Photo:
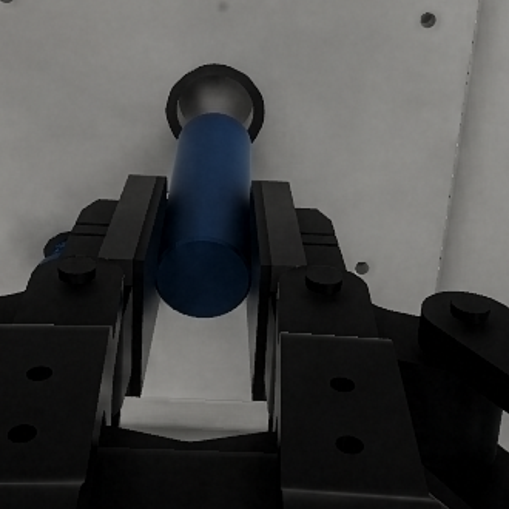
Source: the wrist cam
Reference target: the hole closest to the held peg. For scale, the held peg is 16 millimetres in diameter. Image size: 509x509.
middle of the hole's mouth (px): (215, 111)
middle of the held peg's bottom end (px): (214, 145)
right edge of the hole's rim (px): (253, 114)
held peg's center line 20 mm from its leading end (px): (210, 190)
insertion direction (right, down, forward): [-0.02, -0.32, 0.95]
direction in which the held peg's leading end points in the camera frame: [0.00, -0.39, 0.92]
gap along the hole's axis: 7.2 mm
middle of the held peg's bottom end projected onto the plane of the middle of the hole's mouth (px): (215, 133)
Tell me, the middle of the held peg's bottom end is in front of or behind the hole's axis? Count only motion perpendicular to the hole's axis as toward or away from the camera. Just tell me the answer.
behind
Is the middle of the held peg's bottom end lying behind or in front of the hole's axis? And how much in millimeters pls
behind, 5.2 mm
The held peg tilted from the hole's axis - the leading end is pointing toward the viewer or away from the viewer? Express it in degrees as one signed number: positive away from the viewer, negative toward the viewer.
-4.3
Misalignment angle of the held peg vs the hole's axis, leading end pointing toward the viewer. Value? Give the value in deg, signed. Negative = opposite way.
4.3
